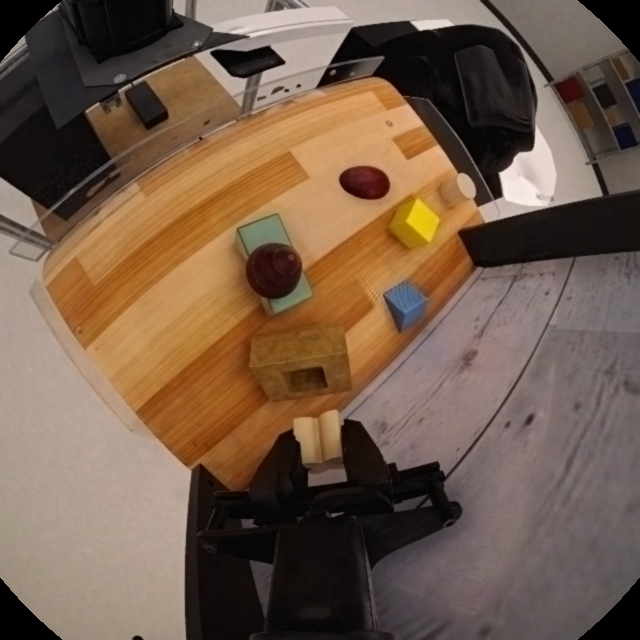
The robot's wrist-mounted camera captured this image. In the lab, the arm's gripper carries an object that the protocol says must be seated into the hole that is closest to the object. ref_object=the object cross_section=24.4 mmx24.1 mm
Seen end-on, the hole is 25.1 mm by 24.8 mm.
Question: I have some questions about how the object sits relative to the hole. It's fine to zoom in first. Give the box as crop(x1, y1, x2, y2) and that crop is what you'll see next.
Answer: crop(250, 330, 430, 510)
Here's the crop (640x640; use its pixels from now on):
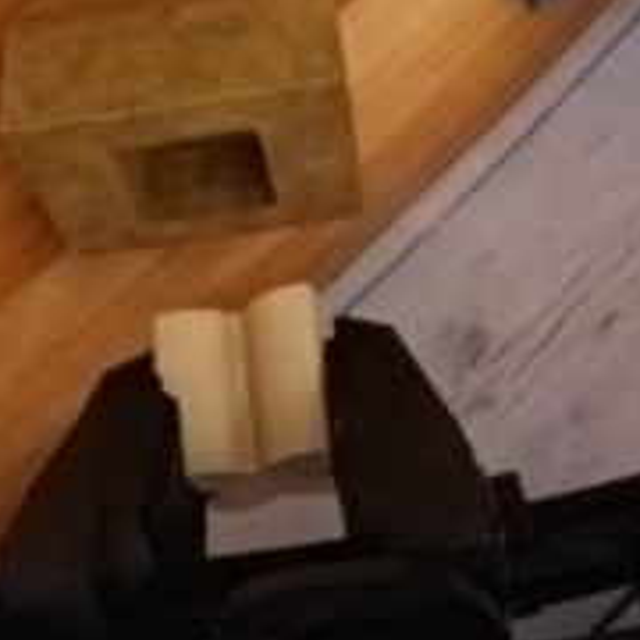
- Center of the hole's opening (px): (197, 179)
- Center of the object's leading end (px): (252, 328)
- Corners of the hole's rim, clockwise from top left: (108, 150), (256, 128), (277, 205), (144, 224)
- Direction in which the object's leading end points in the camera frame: [-0.10, -0.70, 0.71]
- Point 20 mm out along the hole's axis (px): (203, 281)
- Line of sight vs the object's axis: 66°
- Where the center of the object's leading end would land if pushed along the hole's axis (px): (237, 163)
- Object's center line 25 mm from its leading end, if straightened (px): (267, 482)
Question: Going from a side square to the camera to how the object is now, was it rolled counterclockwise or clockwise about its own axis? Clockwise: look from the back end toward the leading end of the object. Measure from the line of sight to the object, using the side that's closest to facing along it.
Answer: Counterclockwise
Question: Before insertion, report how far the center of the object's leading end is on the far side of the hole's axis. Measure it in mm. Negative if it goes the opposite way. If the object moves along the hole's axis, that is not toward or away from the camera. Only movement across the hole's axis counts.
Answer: -4.1
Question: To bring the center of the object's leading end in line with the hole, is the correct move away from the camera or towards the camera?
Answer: Away
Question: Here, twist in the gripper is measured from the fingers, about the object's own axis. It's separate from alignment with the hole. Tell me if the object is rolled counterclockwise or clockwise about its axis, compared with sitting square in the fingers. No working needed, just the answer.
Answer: Counterclockwise
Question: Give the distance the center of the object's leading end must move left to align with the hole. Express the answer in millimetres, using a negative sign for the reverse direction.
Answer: +7.1
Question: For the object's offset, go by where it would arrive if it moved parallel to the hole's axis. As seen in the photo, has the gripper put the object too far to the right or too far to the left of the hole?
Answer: It has put it too far to the right.
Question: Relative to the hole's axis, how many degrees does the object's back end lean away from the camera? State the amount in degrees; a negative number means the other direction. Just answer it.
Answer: 0
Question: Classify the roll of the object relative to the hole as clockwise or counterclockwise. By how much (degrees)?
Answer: Counterclockwise, 9°
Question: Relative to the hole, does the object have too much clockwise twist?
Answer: No.
